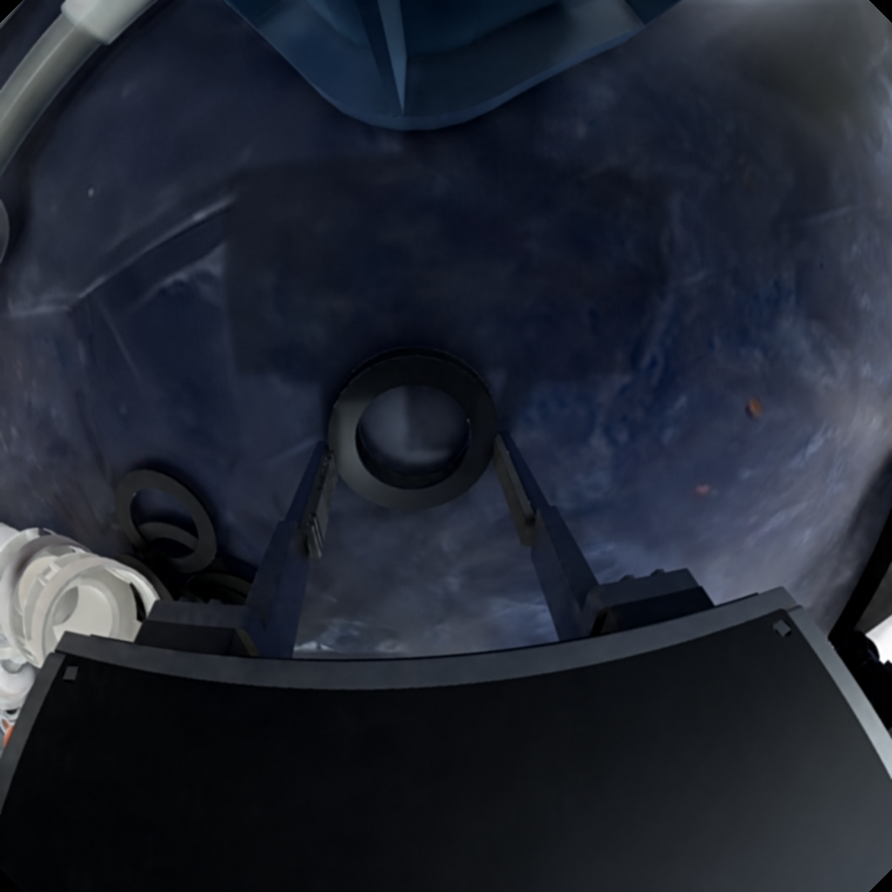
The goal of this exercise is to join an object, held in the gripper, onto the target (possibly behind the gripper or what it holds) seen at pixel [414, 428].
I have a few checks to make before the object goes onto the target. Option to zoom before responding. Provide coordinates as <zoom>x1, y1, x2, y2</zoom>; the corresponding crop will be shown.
<zoom>260, 260, 570, 570</zoom>
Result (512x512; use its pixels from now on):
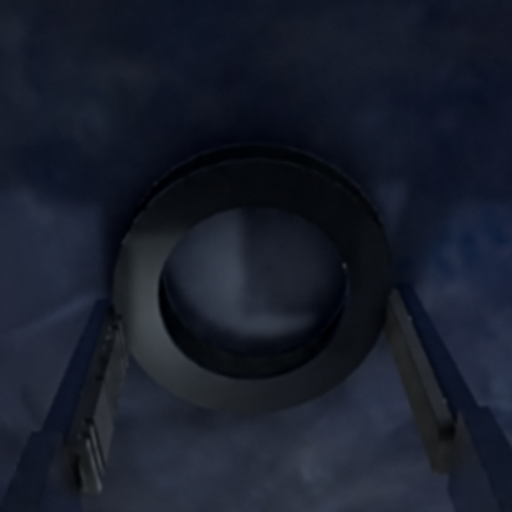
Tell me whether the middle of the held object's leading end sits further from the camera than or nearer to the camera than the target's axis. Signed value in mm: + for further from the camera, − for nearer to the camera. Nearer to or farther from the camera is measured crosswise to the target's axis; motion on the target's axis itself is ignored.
1.9
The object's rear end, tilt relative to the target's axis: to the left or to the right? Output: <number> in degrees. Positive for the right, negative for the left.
5
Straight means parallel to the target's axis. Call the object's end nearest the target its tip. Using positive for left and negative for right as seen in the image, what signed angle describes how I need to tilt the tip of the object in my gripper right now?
-5°
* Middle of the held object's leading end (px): (253, 294)
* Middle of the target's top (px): (255, 278)
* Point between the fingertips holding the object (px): (254, 315)
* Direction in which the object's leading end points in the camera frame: [-0.13, -0.45, 0.88]
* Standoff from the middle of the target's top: 4.5 mm
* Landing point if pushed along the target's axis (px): (254, 285)
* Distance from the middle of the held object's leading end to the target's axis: 1.9 mm
